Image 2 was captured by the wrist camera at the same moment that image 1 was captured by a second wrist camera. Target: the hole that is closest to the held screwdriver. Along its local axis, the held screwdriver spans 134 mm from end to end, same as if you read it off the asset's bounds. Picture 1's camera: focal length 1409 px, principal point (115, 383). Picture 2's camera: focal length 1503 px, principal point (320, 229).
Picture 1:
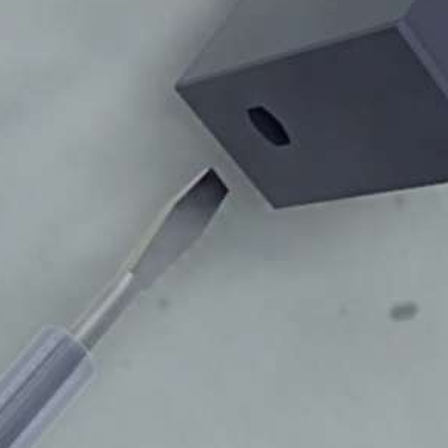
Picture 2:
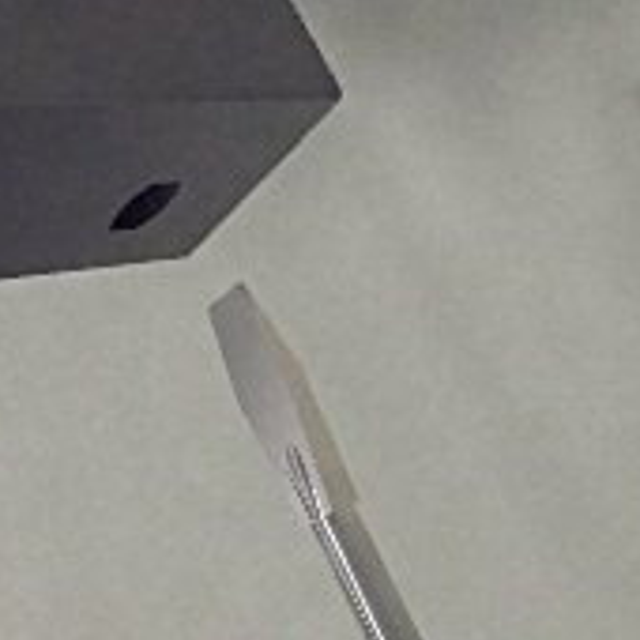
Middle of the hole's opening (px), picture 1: (268, 126)
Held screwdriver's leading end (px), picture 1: (218, 178)
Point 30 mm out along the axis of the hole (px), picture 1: (100, 362)
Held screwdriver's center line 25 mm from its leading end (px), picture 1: (57, 365)
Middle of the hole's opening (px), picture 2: (144, 206)
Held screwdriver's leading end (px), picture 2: (225, 295)
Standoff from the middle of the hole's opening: 7 mm
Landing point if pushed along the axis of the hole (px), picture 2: (178, 202)
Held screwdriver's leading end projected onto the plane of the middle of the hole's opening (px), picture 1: (252, 131)
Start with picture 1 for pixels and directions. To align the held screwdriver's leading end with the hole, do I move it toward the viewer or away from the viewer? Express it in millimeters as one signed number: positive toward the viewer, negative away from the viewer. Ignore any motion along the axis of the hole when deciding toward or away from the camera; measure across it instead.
2
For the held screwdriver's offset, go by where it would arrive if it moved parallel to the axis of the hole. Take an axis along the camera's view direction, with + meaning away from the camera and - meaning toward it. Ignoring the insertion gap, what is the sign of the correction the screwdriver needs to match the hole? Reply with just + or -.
-
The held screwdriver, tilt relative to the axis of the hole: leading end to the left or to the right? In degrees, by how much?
Right, 5°
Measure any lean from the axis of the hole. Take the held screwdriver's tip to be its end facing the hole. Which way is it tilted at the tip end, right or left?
right
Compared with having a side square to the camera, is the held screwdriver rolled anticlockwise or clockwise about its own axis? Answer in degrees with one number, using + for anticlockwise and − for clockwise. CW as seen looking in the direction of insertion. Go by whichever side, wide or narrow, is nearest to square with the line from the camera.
-24
